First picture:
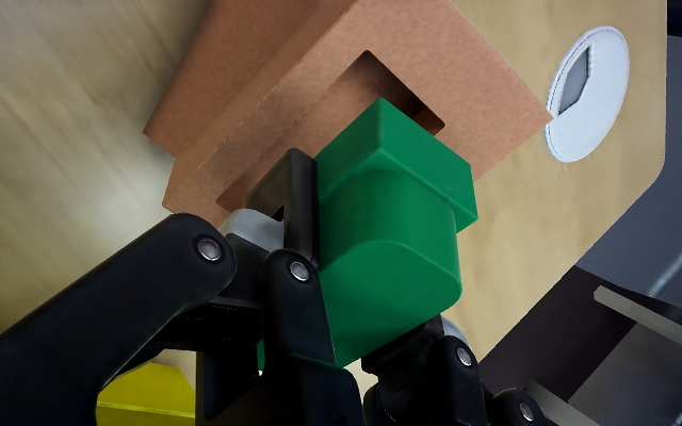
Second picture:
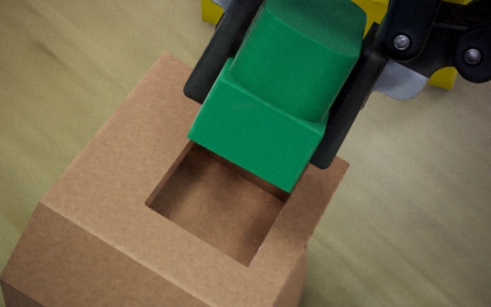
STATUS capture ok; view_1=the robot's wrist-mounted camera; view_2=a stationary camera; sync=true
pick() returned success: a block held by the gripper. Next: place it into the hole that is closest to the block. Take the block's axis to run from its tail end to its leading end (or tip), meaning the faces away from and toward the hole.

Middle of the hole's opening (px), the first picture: (327, 164)
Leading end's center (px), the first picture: (344, 200)
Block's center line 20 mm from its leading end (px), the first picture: (339, 257)
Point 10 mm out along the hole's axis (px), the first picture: (329, 182)
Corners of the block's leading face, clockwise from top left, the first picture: (233, 231), (380, 95), (472, 165), (318, 277)
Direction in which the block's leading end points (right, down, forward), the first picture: [0.06, -0.71, 0.70]
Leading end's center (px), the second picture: (251, 130)
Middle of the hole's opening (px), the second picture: (231, 181)
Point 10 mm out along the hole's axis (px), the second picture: (246, 156)
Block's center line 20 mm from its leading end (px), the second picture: (285, 70)
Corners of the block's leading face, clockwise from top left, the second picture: (216, 73), (309, 124), (290, 194), (185, 137)
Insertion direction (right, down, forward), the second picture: [-0.43, 0.73, 0.52]
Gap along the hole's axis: 19.4 mm
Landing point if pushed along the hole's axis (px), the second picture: (221, 180)
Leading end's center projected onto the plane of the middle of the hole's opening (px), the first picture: (338, 164)
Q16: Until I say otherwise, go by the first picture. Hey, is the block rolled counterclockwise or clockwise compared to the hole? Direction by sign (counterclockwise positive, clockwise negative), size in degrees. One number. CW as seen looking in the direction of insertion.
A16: +5
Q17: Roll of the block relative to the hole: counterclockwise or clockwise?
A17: Counterclockwise
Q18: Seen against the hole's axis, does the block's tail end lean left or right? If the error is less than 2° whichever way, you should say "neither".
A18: Left
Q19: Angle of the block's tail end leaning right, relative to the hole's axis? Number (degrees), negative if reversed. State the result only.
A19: -9
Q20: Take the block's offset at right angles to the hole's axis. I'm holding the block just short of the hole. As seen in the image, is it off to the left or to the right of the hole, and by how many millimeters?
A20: To the right, 3.4 mm
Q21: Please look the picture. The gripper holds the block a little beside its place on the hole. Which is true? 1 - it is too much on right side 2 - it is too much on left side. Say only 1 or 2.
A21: 1
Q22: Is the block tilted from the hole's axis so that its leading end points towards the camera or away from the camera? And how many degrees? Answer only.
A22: 9° towards
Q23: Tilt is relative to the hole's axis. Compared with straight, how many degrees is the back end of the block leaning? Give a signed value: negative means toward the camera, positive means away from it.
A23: +9°
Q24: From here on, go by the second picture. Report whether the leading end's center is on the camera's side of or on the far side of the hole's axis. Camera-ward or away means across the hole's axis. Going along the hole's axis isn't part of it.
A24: Camera's side
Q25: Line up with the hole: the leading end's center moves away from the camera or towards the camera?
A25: Away
